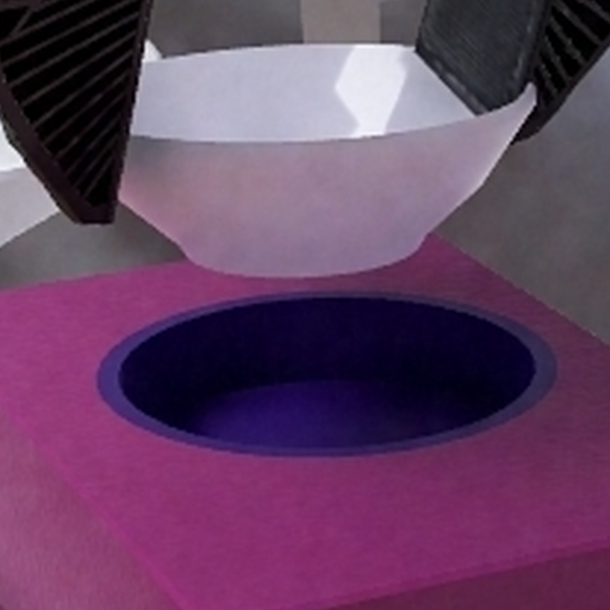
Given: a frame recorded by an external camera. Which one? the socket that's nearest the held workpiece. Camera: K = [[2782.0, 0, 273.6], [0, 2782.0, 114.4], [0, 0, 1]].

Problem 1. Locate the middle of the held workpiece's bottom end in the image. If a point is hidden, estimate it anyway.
(302, 245)
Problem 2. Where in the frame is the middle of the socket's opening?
(326, 367)
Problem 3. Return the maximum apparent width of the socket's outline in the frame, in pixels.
415
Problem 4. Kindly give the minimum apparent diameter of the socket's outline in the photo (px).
150
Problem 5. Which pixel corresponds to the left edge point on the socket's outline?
(118, 373)
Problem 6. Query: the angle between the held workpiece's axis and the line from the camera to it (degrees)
75
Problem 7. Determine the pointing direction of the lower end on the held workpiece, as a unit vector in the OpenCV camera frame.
[0.04, 0.98, 0.21]
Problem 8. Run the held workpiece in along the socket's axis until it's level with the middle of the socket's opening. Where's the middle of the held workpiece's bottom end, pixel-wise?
(306, 365)
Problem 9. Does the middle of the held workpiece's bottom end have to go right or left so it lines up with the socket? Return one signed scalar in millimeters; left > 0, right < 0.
-3.0
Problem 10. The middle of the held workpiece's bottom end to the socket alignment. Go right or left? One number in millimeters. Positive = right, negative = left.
+3.0
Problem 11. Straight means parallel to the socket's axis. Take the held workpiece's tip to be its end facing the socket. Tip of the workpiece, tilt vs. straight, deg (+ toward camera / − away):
3°
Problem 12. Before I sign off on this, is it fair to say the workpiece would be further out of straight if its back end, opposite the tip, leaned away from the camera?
Yes
